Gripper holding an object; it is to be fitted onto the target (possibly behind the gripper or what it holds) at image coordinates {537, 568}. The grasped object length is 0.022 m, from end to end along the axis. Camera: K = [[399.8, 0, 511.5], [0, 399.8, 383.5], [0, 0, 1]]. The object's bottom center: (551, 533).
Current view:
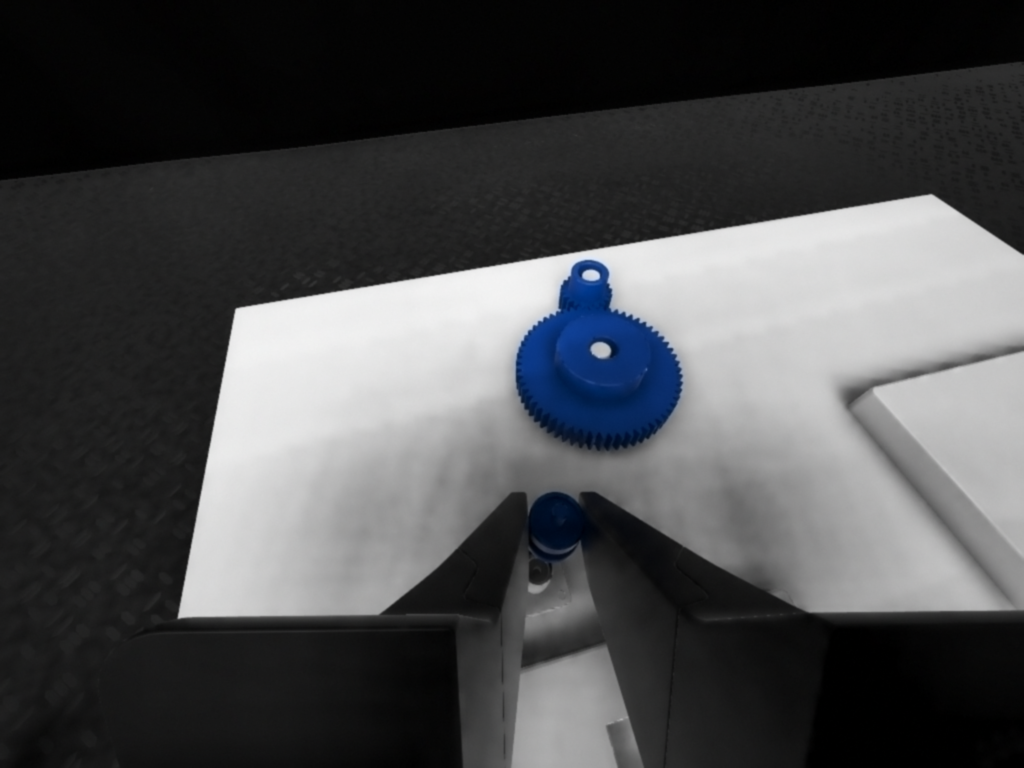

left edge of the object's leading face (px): (524, 533)
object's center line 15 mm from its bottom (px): (557, 519)
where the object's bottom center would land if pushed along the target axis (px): (550, 536)
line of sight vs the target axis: 10°
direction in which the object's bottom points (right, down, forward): [-0.01, 0.54, 0.84]

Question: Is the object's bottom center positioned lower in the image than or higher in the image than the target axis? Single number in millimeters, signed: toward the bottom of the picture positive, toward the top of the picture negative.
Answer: -8

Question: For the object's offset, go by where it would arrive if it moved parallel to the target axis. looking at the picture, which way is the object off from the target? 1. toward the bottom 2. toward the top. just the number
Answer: 2

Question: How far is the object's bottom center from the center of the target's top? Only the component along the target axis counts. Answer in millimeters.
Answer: Can't tell exactly when looking along the axis: about 0 to 5 mm. A look from the side would help.

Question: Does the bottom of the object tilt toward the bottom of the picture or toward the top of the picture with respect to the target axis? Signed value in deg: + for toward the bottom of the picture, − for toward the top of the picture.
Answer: -1

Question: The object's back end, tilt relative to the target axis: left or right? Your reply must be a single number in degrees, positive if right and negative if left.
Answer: 0
